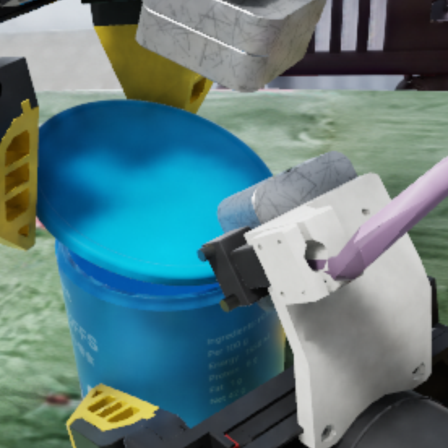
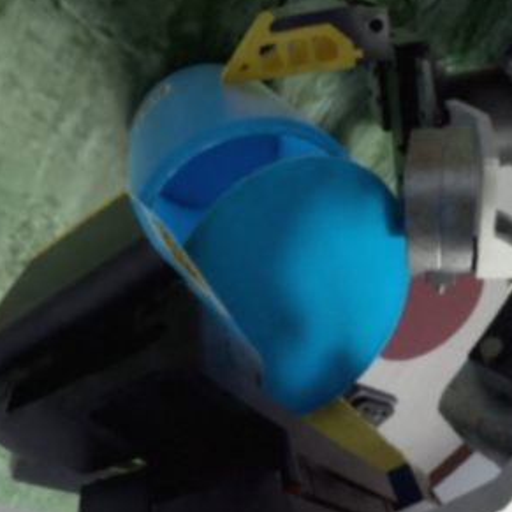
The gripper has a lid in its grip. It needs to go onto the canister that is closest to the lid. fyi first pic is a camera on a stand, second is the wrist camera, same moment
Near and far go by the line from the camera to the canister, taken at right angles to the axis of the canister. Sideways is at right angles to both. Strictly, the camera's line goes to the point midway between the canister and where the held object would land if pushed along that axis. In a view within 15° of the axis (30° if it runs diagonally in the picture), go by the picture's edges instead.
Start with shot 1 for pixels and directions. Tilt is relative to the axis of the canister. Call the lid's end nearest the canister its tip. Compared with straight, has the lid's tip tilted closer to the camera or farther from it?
Farther from the camera.
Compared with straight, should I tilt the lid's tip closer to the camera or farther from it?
Closer to the camera.
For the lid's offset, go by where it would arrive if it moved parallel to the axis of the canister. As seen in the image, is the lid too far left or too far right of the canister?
Too far left
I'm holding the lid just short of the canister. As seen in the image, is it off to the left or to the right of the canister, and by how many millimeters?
To the left, 4.8 mm
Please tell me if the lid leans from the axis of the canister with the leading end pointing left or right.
left
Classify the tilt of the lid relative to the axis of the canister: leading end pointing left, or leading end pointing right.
left
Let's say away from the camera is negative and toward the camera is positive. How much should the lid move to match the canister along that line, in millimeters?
-11.0 mm
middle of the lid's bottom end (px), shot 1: [151, 184]
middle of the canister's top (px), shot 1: [167, 226]
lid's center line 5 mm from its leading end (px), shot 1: [154, 175]
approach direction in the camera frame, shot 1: [0.14, 0.85, 0.50]
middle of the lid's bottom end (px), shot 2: [303, 299]
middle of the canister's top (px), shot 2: [257, 241]
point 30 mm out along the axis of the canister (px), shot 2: [282, 289]
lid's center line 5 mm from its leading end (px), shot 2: [312, 304]
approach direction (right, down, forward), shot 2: [-0.35, -0.36, 0.86]
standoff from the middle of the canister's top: 27.8 mm
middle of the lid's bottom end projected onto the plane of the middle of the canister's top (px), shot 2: [278, 255]
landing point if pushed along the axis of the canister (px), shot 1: [156, 243]
